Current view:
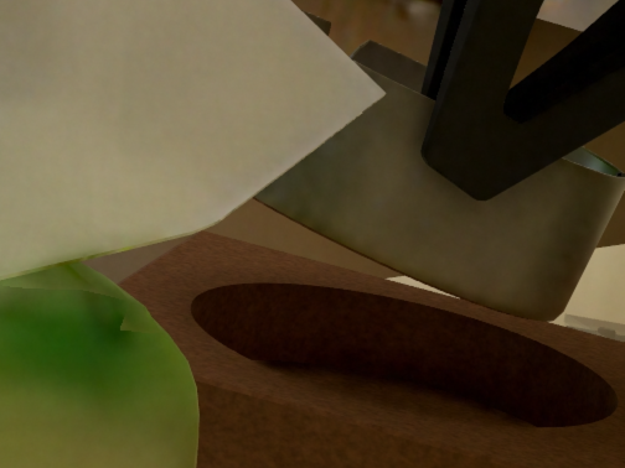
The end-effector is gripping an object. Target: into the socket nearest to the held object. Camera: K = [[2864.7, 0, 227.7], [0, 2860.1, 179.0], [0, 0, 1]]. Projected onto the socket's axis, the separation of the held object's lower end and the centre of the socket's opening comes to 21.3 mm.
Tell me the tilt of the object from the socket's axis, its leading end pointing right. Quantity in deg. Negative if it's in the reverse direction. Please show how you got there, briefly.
Leading end at (361, 226)
20 mm back along its center line: (408, 131)
If it were straight, that would be at (384, 124)
The difference has a component of 24.1 px right
At about 5.36 px/mm, that's 24.1 / 5.36 = 4.5 mm
Its back end leans asin(4.5 / 20) = 13° that way, so its leading end points left
Final answer: -13

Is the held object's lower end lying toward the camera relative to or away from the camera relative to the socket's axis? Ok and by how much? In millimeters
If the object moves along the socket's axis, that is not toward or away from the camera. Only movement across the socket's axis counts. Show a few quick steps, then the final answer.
Leading end at (361, 226), socket at (404, 351)
Gap along the axis ≈ 21.3 mm
Pushed straight in, it lands at (337, 333)
Its miss has a component of 1.7 px away from the camera
Scale that way ≈ 1.29 px/mm
Offset = 1.7 / 1.29 = 1.3 mm
Final answer: 1.3 mm away

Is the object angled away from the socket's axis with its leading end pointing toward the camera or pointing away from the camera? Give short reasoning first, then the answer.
If it were straight, the object would be seen about 78° from end-on
It's seen about 83° from end-on
Its back end leans 83 - 78 = 5° away from the camera, so its leading end points toward the camera
Final answer: toward

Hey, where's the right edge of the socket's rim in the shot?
(618, 400)

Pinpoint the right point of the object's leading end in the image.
(555, 320)

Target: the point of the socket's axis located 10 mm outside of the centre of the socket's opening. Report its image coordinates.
(415, 300)

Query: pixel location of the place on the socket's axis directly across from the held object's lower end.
(428, 243)
